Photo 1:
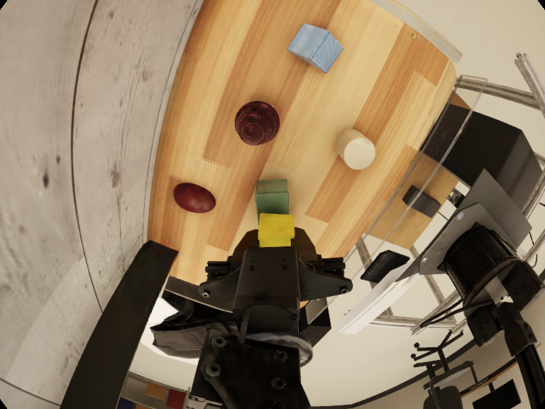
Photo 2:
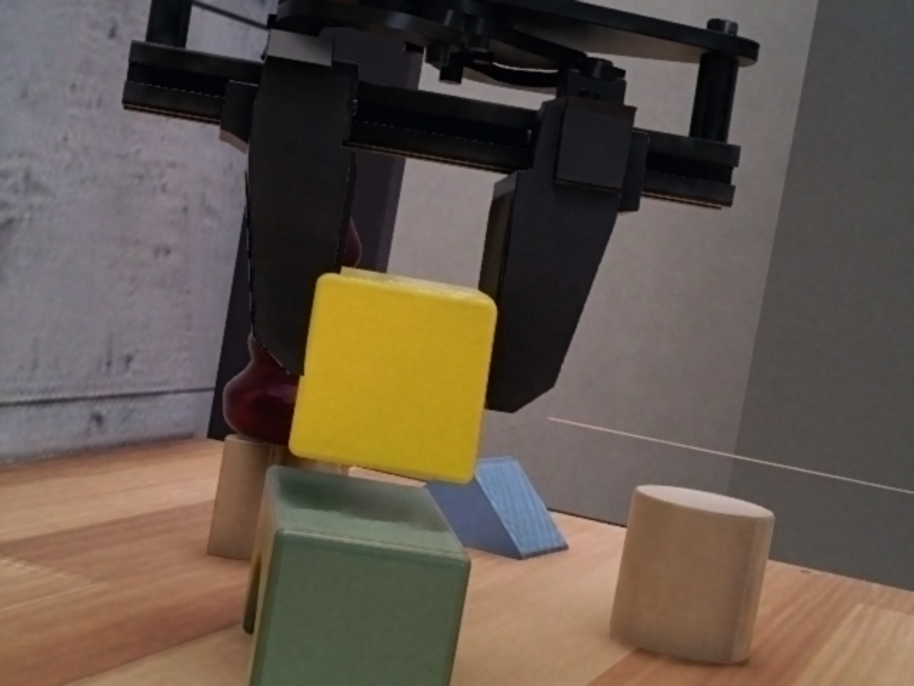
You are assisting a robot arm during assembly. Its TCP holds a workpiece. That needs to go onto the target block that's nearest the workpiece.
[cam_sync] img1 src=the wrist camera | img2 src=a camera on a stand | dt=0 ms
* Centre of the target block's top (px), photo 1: (273, 221)
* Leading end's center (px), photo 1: (276, 226)
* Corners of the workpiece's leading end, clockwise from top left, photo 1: (260, 212), (293, 214), (290, 240), (259, 238)
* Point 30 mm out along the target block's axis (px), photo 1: (273, 242)
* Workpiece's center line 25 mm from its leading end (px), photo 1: (275, 245)
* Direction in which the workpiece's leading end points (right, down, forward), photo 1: [0.02, -0.52, 0.85]
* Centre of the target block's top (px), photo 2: (361, 504)
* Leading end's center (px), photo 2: (383, 457)
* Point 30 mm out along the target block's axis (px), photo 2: (392, 324)
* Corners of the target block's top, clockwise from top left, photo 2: (267, 462), (430, 487), (474, 556), (275, 527)
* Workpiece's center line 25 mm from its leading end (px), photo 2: (408, 306)
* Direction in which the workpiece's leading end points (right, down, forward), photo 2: [-0.17, 0.98, 0.08]
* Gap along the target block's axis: 8.3 mm
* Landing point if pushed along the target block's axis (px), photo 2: (374, 506)
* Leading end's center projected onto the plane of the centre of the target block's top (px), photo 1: (276, 221)
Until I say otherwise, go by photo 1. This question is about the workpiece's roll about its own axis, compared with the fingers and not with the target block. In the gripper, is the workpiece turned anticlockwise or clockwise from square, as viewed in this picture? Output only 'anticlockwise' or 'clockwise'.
clockwise
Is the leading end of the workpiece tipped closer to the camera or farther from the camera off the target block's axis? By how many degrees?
Closer, 1°
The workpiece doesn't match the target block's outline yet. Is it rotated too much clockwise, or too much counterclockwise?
It's rotated too much clockwise.
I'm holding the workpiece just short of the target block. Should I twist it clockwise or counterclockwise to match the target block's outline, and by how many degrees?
Counterclockwise, 7 degrees.
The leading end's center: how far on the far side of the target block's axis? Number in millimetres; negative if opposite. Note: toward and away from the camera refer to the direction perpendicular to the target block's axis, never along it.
-0.2
